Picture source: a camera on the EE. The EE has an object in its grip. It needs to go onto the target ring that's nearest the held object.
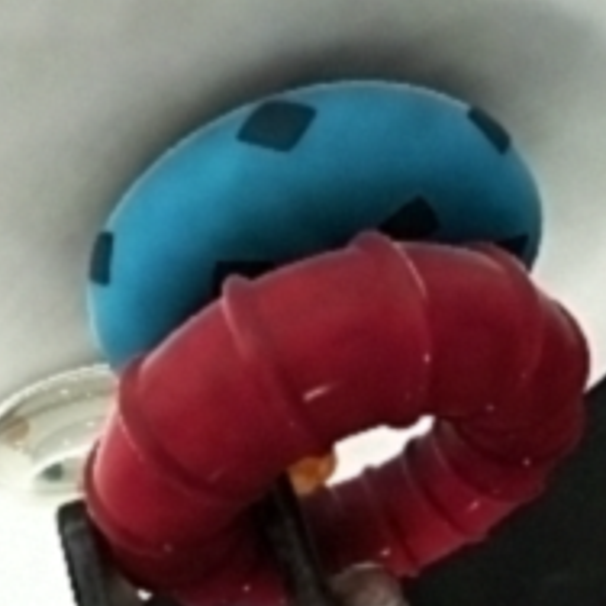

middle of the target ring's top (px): (347, 340)
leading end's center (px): (326, 405)
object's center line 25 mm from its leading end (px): (371, 513)
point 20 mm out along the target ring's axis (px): (380, 431)
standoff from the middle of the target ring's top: 11.2 mm
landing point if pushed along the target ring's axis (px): (309, 355)
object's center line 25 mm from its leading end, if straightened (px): (365, 525)
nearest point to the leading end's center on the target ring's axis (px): (365, 390)
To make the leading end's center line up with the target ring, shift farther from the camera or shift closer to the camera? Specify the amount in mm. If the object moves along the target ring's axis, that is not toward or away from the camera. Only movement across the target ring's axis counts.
closer, 1.0 mm
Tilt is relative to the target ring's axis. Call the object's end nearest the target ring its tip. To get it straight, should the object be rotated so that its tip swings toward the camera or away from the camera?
Toward the camera
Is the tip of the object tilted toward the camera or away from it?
away
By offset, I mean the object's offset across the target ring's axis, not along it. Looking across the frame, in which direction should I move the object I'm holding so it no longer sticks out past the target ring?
To the right.
